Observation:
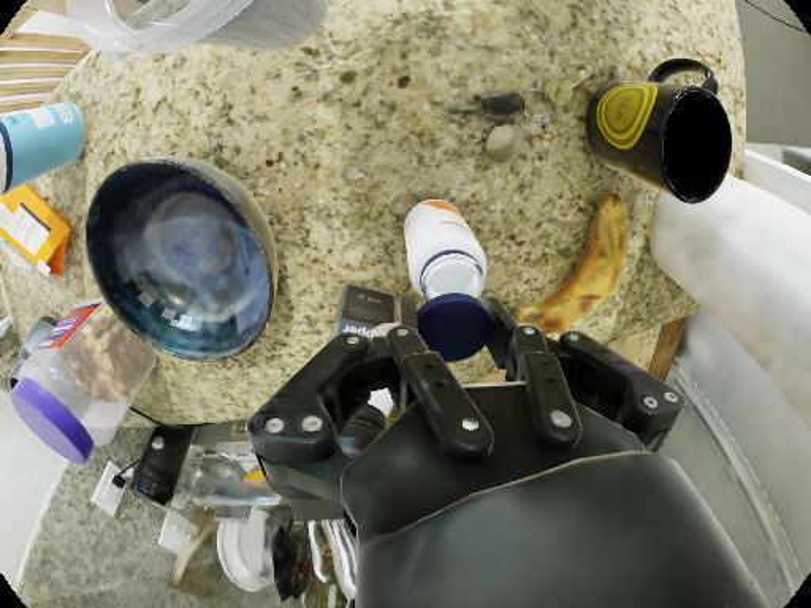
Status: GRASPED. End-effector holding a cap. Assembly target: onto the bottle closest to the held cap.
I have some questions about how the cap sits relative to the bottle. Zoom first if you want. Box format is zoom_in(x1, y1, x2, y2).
zoom_in(400, 200, 560, 360)
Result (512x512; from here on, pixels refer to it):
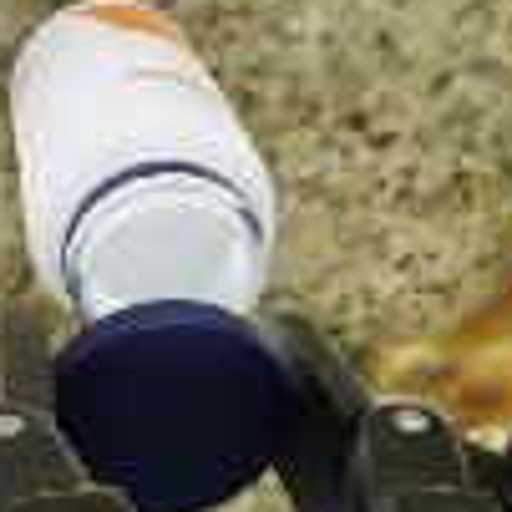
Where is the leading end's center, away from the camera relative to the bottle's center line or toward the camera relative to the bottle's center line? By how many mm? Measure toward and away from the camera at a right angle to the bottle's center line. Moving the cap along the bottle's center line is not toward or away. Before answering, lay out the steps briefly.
Leading end at (161,404), bottle at (172,284)
Gap along the axis ≈ 35.2 mm
Pushed straight on, it lands at (131,284)
Its miss has a component of 11.7 px toward the camera
Scale that way ≈ 4.7 px/mm
Offset = 11.7 / 4.7 = 2.5 mm
=> toward, 2.5 mm
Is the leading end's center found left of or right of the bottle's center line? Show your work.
Leading end at (161,404), bottle at (172,284)
Gap along the axis ≈ 35.2 mm
Pushed straight on, it lands at (131,284)
Its miss has a component of 39.8 px left
Scale that way ≈ 5.55 px/mm
Offset = 39.8 / 5.55 = 7.2 mm
=> left
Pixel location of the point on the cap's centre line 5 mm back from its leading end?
(166,425)
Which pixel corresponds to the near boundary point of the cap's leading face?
(131,303)
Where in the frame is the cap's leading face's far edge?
(187,490)
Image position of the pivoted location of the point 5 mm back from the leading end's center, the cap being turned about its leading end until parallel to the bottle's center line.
(166,424)
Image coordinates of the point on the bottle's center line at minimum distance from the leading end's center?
(210,403)
